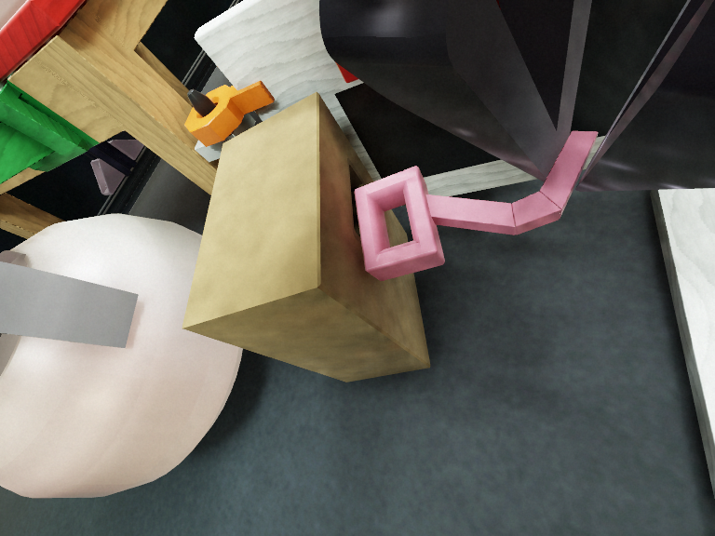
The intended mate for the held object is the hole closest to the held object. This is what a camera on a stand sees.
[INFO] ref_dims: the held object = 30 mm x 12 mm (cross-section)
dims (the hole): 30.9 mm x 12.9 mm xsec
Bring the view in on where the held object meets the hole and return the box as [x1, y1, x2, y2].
[315, 0, 715, 400]
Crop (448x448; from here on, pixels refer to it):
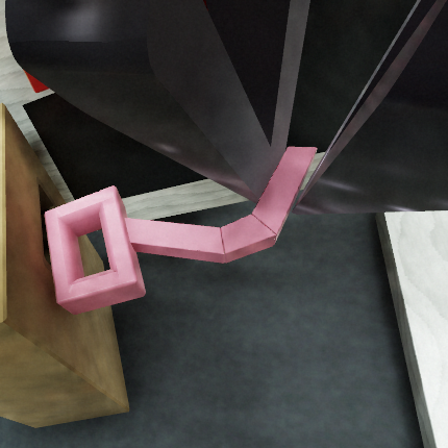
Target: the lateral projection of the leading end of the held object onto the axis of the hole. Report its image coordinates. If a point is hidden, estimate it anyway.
(55, 228)
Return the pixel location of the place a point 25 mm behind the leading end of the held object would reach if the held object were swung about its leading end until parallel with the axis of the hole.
(141, 234)
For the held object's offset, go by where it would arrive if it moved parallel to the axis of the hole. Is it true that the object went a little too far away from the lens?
No
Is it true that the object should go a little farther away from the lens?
Yes
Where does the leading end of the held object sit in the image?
(57, 263)
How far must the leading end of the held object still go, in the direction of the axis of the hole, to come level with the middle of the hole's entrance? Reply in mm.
1.7 mm
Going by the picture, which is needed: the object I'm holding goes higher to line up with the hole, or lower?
higher
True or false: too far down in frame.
True
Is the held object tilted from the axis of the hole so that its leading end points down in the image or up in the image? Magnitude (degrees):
1 deg up
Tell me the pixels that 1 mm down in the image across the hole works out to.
3.2
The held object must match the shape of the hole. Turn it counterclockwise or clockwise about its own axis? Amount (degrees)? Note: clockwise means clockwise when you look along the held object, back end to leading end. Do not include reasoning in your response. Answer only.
9 deg clockwise
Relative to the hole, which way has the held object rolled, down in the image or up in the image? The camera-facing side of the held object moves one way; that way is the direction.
Down
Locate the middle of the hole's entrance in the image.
(50, 229)
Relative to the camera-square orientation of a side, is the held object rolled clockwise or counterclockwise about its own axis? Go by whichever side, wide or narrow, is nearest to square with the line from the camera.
Clockwise
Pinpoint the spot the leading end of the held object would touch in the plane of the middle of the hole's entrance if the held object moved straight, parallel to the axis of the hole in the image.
(52, 265)
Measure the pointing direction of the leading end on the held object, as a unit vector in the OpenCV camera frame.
[-0.90, 0.26, 0.35]
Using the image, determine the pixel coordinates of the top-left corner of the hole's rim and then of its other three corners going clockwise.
(38, 182), (55, 207), (63, 279), (44, 258)
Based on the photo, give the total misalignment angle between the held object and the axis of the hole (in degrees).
1
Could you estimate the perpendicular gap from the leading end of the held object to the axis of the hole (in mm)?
14.7
